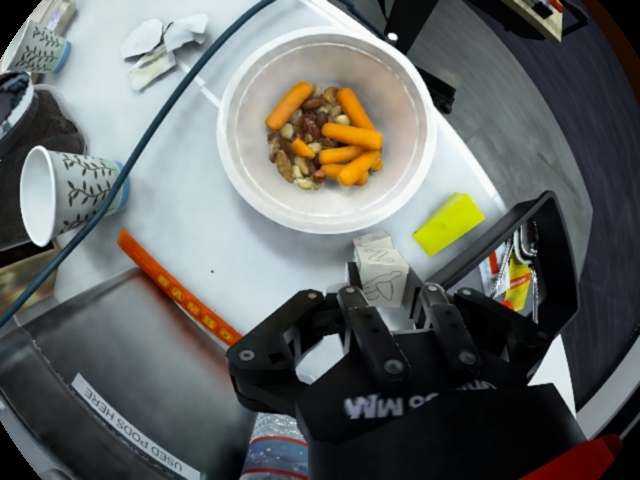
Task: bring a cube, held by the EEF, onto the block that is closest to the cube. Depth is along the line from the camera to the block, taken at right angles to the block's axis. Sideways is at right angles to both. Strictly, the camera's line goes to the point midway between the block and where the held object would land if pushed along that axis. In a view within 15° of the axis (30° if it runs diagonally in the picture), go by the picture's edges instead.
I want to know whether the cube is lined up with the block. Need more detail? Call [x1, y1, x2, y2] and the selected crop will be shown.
[300, 190, 420, 310]
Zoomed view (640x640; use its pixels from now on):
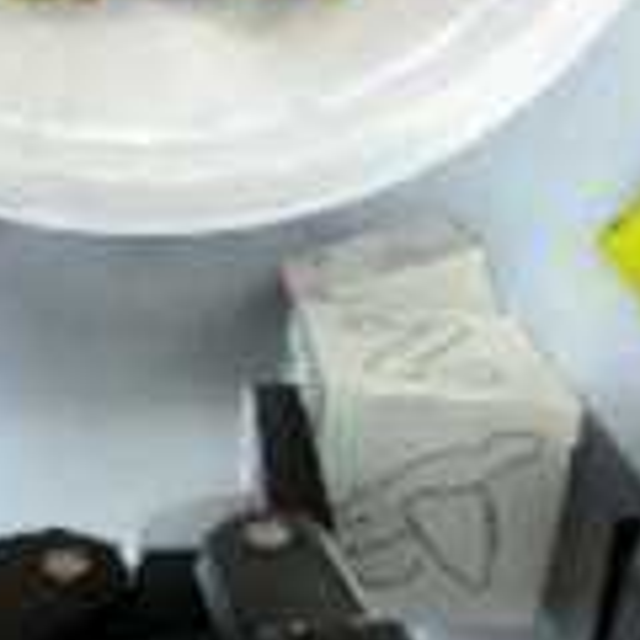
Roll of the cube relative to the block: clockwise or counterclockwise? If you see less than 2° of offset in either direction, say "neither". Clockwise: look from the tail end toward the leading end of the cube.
clockwise
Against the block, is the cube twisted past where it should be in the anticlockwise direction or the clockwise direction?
clockwise
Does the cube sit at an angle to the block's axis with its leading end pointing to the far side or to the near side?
near side
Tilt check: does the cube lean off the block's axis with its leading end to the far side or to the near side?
near side
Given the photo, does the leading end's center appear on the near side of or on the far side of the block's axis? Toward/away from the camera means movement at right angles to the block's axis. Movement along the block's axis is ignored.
near side
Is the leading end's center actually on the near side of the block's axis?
yes
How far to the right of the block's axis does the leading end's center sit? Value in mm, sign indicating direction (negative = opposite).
-6.0
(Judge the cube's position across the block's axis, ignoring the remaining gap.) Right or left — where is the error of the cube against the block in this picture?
Left
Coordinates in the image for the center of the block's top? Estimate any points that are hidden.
(414, 365)
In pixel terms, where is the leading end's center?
(392, 413)
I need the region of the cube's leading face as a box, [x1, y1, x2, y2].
[266, 300, 519, 516]
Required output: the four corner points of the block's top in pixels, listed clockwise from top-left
(289, 304), (485, 242), (530, 423), (342, 482)
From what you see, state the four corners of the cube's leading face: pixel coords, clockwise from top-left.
(292, 300), (519, 316), (482, 516), (266, 505)
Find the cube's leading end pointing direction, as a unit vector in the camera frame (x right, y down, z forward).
[0.02, -0.30, 0.95]
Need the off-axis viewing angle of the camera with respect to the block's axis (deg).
20°
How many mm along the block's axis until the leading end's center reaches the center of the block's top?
24.7 mm
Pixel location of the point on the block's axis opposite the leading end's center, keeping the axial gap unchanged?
(445, 418)
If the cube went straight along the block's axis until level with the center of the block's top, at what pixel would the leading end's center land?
(366, 360)
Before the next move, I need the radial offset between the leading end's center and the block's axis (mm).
7.4 mm
